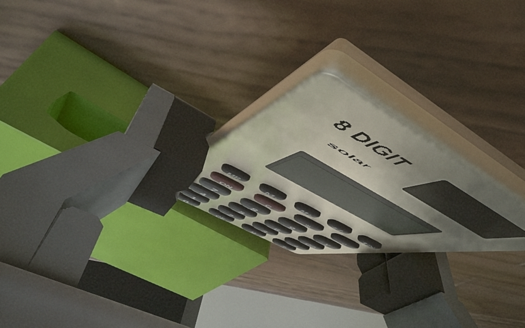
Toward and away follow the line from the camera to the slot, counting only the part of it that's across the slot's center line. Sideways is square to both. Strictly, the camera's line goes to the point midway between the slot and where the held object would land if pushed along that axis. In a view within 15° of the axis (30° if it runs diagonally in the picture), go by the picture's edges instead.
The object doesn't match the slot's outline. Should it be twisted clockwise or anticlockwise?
clockwise

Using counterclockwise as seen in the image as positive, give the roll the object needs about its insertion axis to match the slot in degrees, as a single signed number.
-2

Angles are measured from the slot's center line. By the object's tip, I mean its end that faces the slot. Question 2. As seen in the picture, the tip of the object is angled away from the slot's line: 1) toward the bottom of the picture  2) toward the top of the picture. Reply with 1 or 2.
2

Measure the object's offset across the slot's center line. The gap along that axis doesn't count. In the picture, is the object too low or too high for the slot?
It's too low in the picture.

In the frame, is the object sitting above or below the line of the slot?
Below

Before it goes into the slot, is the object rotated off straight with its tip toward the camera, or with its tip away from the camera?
It's rotated with its tip away from the camera.

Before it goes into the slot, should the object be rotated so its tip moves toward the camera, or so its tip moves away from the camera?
It should be rotated so its tip moves toward the camera.
